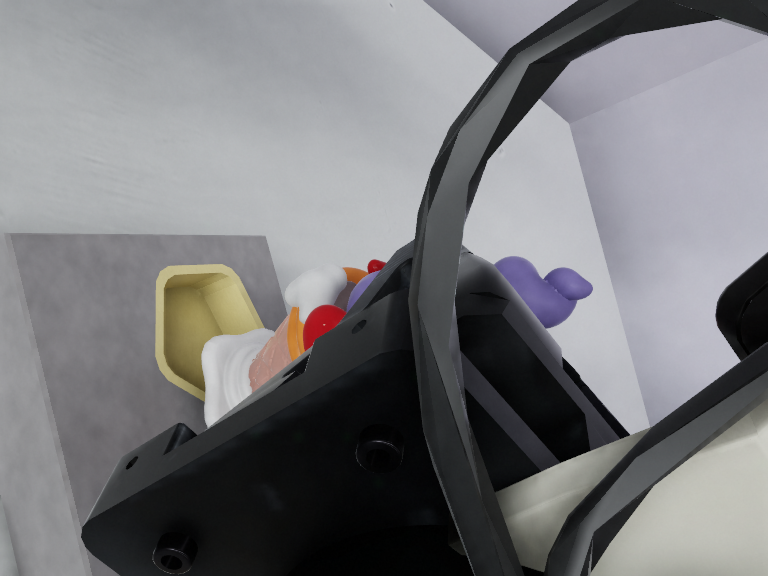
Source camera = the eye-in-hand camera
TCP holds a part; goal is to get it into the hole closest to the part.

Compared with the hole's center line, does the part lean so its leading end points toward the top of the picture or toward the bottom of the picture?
Down
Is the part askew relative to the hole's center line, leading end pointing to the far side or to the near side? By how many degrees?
Far side, 4°
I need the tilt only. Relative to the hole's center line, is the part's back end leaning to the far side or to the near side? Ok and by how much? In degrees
Near side, 4°
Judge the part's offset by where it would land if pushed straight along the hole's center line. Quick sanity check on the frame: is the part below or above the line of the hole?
Below
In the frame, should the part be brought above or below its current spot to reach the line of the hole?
Above
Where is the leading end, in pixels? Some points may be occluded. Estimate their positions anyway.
(253, 394)
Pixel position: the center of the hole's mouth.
(214, 333)
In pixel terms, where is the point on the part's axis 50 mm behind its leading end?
(376, 337)
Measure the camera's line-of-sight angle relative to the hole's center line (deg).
47°
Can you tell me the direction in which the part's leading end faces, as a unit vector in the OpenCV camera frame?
[-0.74, 0.38, 0.56]
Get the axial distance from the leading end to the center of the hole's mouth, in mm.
9 mm
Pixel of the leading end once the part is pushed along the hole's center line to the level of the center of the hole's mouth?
(232, 401)
